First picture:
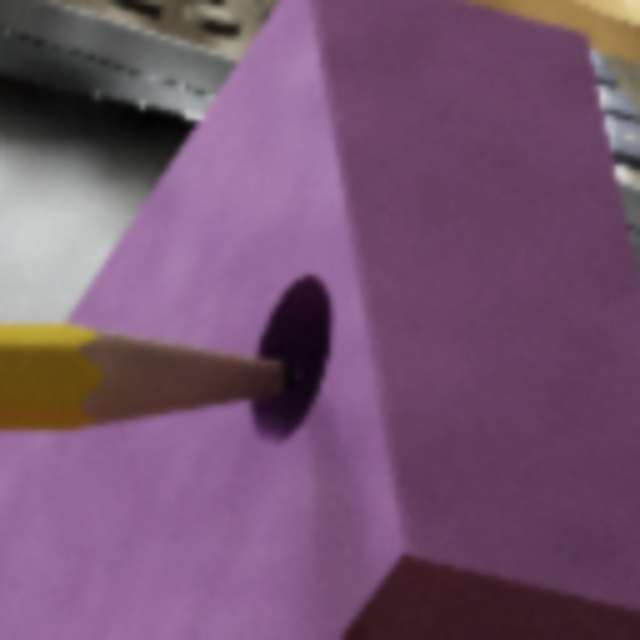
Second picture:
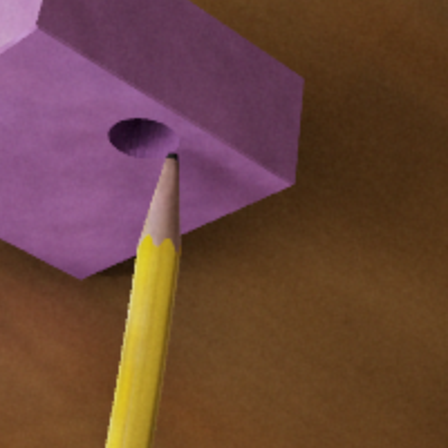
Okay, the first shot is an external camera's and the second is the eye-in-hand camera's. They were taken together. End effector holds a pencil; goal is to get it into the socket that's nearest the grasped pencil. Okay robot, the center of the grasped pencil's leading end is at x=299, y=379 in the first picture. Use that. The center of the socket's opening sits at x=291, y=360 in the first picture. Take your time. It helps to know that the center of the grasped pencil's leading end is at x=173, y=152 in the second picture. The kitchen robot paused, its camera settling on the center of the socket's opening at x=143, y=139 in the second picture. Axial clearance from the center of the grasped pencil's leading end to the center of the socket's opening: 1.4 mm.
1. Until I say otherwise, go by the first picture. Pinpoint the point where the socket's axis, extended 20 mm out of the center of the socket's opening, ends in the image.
x=35, y=296
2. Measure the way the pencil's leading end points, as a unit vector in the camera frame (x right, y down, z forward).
[0.95, 0.02, 0.32]
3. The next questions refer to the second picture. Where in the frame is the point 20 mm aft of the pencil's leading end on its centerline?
x=155, y=267
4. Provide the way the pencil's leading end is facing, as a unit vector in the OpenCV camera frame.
[0.14, -0.88, 0.45]
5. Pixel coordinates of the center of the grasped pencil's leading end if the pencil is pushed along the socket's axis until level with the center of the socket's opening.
x=174, y=145
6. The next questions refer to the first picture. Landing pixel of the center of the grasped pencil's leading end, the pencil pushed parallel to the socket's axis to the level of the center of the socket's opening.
x=317, y=383
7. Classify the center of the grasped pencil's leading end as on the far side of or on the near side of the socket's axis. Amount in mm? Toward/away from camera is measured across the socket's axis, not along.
Near side, 5 mm
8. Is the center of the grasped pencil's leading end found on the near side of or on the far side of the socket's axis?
Near side
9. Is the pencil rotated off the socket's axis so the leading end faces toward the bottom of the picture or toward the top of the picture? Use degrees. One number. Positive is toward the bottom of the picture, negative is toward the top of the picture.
-12.8
